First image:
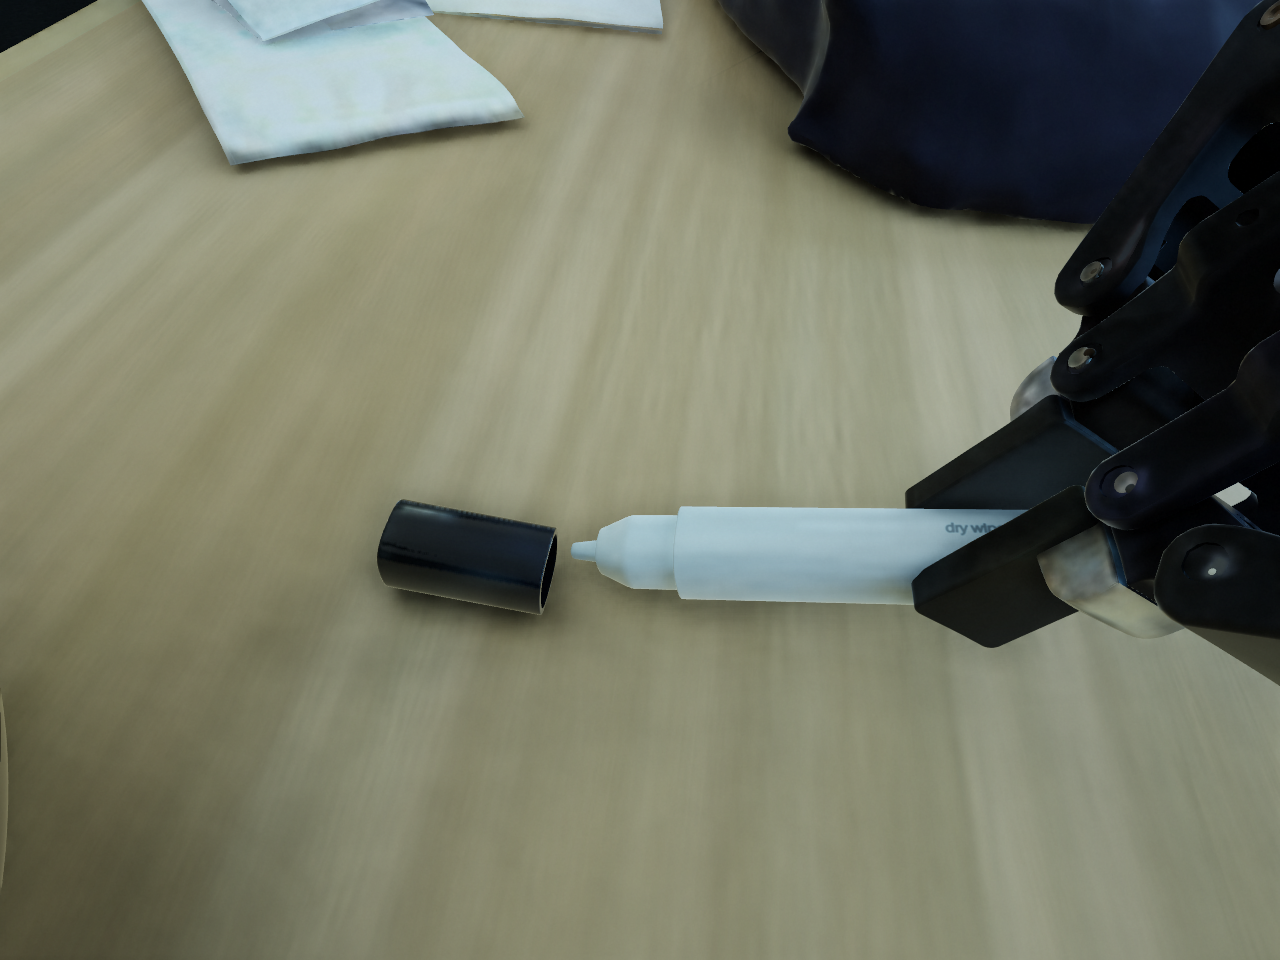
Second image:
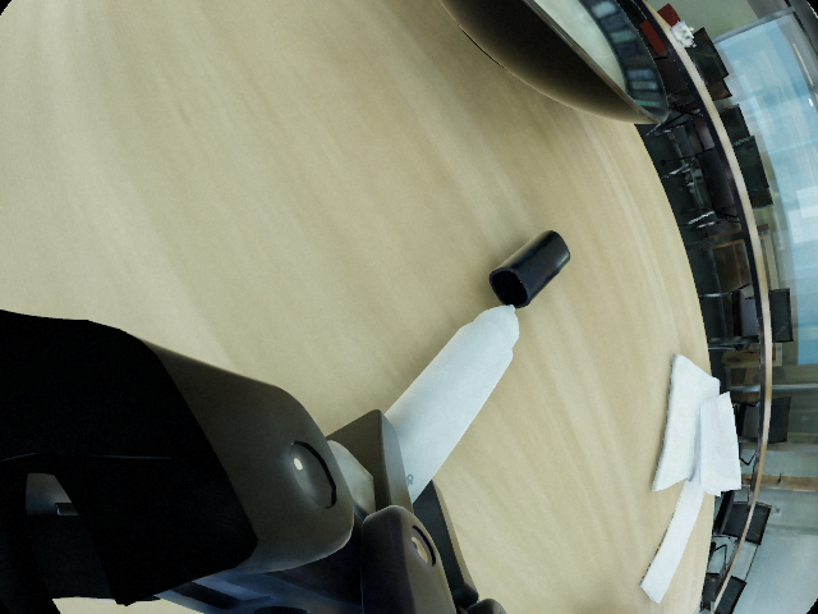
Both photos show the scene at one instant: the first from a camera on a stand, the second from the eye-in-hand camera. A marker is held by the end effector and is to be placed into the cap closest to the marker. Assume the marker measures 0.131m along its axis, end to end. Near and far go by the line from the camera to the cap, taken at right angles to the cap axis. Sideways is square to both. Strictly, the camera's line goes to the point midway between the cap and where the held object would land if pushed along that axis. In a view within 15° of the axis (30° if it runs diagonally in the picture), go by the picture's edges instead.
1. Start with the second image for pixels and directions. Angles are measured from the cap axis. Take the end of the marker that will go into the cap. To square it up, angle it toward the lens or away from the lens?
Toward the lens
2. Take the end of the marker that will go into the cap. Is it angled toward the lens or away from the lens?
Away from the lens
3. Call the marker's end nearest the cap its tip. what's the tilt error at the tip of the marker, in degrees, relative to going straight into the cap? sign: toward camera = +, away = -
-14°
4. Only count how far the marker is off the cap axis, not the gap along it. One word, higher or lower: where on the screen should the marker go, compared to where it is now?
higher
